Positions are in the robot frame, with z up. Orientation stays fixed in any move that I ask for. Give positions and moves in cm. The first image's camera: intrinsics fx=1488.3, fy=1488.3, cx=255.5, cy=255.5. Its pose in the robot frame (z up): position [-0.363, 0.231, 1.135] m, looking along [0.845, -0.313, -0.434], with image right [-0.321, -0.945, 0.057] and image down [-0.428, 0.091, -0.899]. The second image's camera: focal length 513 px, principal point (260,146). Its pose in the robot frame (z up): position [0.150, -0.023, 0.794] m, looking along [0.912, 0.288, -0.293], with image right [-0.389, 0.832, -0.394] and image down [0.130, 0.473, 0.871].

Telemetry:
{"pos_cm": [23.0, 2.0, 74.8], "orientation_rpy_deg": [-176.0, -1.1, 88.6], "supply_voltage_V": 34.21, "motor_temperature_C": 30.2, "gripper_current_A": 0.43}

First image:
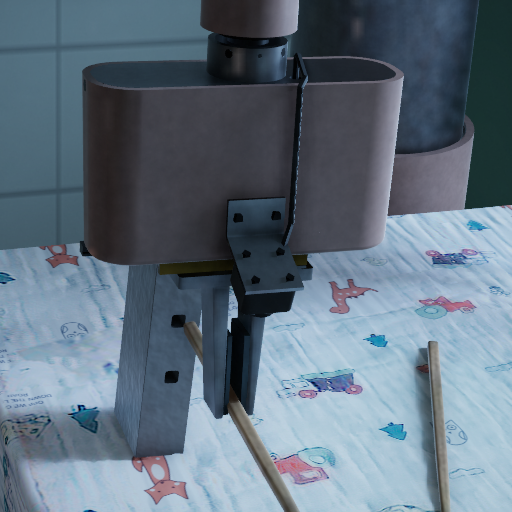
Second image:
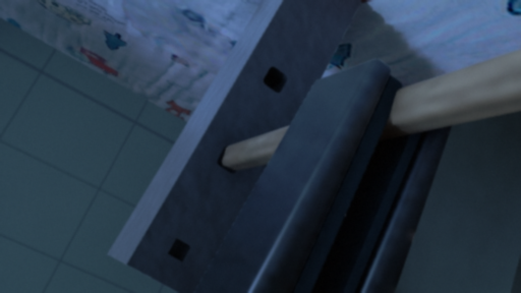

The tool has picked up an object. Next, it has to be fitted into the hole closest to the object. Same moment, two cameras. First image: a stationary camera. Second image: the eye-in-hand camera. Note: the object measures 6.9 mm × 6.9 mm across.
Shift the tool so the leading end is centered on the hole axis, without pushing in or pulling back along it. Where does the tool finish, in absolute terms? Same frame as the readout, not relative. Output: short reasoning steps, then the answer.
Now at [23.0, 2.0, 74.8]
Move by [0.0, 0.3, -0.2]
x: 23.0 + 0.0 = 23.0
y: 2.0 + 0.3 = 2.3
z: 74.8 - 0.2 = 74.6
Answer: [23.0, 2.3, 74.6]
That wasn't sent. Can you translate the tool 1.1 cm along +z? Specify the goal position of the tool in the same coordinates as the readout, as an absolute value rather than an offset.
[23.0, 2.0, 75.9]
